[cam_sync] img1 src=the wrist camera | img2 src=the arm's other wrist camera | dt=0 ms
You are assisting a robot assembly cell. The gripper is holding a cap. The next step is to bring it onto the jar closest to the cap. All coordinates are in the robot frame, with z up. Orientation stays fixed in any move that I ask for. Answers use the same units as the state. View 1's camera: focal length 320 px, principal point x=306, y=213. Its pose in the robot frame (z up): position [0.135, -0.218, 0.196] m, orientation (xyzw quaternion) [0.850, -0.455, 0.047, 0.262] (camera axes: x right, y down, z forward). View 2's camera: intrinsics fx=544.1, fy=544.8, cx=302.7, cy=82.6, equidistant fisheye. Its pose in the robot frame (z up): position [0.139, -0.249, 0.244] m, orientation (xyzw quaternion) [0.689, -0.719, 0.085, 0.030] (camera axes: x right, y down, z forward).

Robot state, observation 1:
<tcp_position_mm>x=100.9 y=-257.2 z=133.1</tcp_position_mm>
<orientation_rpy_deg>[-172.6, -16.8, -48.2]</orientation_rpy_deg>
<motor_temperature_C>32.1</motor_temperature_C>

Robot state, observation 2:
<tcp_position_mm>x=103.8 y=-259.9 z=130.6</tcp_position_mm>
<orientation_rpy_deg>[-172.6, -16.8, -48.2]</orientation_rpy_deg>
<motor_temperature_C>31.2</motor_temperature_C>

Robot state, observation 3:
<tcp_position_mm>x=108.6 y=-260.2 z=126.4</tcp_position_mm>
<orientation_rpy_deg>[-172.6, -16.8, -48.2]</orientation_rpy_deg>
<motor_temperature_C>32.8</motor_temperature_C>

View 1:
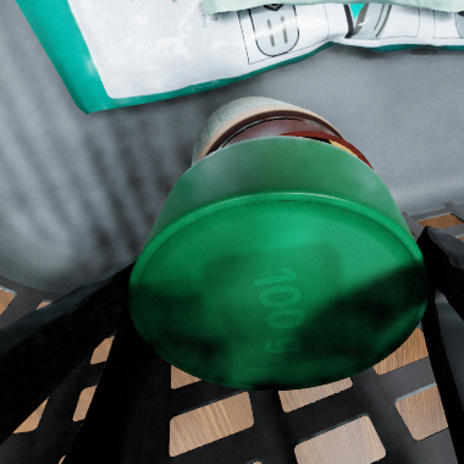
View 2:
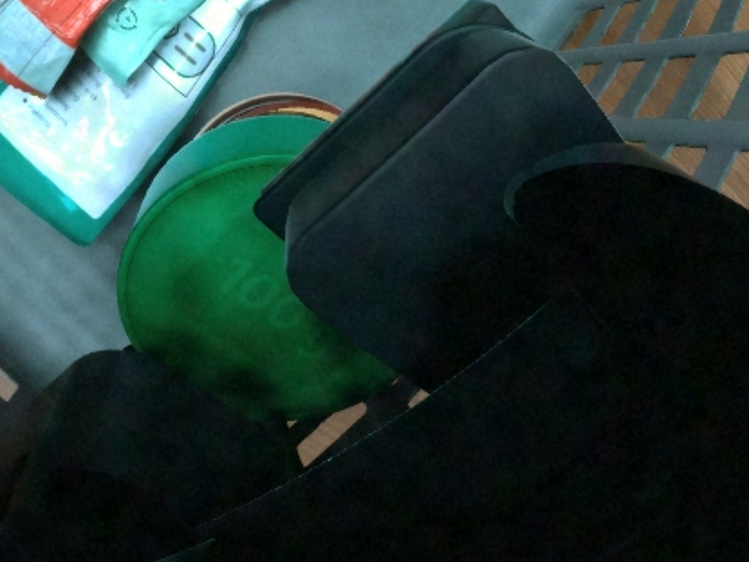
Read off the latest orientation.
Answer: [-172.6, -16.8, -48.2]
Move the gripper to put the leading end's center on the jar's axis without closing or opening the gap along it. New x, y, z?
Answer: x=114.9 y=-267.0 z=126.4
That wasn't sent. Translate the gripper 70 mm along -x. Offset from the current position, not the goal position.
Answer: x=-70.0 y=0.0 z=0.0
